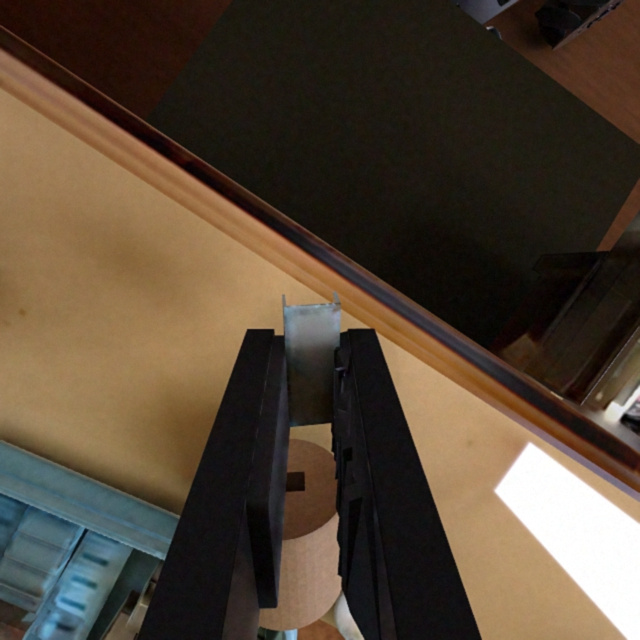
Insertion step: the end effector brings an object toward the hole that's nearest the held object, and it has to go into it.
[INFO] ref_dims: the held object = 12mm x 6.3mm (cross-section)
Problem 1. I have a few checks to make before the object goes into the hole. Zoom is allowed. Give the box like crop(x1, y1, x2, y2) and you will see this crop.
crop(130, 200, 470, 540)
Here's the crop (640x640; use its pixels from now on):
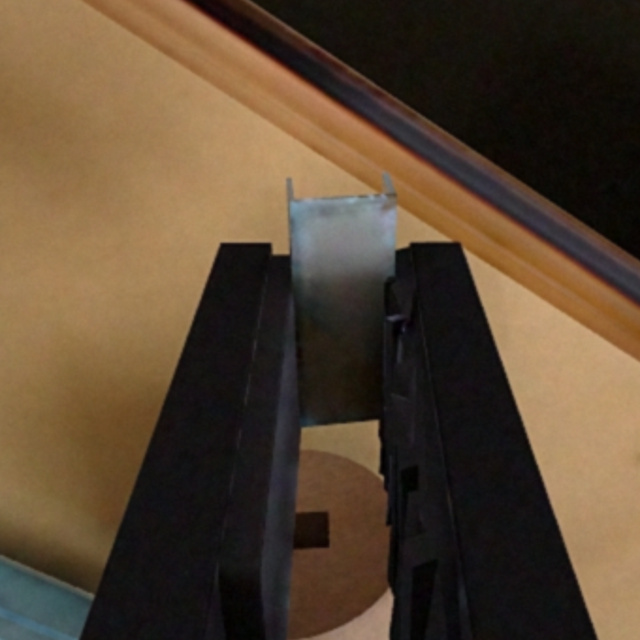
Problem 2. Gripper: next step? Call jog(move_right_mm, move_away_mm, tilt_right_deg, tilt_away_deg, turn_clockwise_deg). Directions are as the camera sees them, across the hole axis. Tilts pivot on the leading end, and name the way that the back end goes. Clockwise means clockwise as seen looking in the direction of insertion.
jog(-8.6, 2.7, 0, 4, 4)
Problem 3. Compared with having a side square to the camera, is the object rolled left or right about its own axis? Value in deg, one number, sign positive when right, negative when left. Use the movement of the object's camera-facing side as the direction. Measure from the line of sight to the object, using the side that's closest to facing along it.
6.6
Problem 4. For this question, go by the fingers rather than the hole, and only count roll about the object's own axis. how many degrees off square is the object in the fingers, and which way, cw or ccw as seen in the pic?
7.0° ccw
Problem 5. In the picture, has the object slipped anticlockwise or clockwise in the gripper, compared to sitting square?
anticlockwise
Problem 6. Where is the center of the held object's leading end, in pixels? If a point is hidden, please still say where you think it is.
[342, 407]
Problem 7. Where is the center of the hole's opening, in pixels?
[286, 531]
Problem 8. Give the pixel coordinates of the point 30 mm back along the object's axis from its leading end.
[340, 209]
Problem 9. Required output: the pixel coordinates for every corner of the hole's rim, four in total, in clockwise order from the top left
[246, 515], [328, 511], [329, 547], [242, 552]
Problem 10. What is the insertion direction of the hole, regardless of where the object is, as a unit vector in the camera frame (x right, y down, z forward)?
[0.01, 0.91, 0.41]
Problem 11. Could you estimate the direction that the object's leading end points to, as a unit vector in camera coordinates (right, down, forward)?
[0.00, 0.88, 0.48]
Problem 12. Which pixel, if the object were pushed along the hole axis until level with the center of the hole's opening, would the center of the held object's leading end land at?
[344, 541]
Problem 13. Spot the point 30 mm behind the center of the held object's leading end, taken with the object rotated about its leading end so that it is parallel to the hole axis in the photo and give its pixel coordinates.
[338, 201]
